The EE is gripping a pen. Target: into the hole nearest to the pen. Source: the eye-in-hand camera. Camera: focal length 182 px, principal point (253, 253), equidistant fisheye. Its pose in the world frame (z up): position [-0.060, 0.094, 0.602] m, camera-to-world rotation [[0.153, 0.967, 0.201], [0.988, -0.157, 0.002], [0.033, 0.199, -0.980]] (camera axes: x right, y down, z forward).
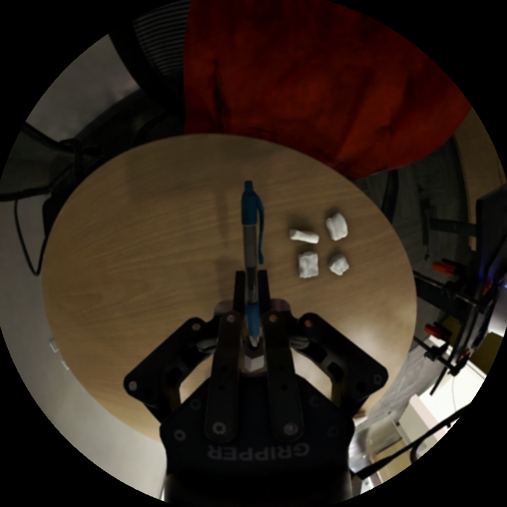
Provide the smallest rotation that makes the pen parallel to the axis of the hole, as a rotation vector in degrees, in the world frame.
[1, 15, -4]
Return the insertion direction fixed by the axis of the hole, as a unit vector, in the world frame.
[0.90, -0.17, -0.40]
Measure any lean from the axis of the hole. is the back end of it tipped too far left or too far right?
left
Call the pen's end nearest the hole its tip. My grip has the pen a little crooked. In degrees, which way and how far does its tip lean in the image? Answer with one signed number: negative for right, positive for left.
-6°
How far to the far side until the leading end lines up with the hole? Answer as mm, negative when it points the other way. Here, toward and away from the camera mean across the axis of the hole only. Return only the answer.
+4.9
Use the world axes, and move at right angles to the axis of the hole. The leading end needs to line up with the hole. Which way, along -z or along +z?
-z
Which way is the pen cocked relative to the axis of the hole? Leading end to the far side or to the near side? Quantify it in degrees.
Near side, 14°
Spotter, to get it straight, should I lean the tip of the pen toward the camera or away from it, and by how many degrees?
Away from the camera, 14°
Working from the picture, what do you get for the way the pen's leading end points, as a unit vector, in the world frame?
[0.98, -0.12, -0.16]
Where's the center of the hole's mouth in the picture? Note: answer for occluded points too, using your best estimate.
(253, 345)
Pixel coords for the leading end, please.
(254, 345)
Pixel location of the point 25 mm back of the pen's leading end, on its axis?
(254, 326)
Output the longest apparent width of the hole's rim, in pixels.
11 px
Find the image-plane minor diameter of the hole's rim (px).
10 px
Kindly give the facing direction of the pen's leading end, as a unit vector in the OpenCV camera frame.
[0.03, 0.94, 0.35]
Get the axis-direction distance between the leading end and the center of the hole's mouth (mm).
10.8 mm
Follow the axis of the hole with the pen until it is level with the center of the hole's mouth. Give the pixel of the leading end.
(254, 349)
